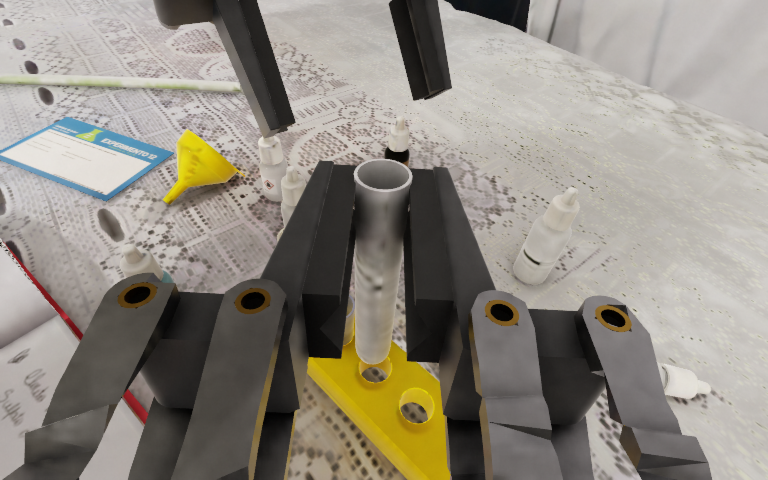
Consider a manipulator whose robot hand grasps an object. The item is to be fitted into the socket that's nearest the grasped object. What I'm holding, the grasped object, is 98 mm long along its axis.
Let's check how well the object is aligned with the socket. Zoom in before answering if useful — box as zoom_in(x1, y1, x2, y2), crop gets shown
zoom_in(310, 270, 490, 450)
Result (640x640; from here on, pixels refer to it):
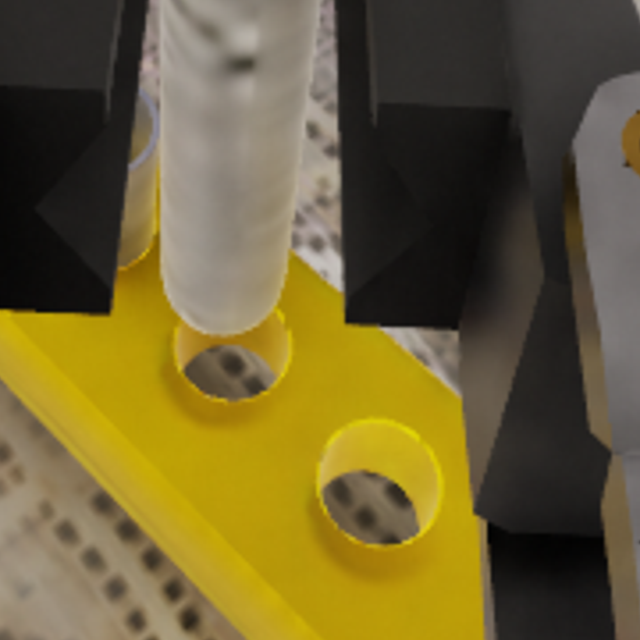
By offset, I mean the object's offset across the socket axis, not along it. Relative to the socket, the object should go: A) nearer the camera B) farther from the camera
B
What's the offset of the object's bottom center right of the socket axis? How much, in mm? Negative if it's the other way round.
-2
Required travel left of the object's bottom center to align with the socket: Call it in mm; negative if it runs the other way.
-2
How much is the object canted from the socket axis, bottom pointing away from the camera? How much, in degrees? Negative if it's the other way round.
-4
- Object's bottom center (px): (222, 294)
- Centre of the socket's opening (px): (232, 343)
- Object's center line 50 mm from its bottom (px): (237, 43)
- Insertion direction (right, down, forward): [-0.06, 0.68, 0.73]
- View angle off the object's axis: 30°
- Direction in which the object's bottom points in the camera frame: [-0.05, 0.72, 0.69]
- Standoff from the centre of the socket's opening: 20 mm
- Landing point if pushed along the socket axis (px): (216, 359)
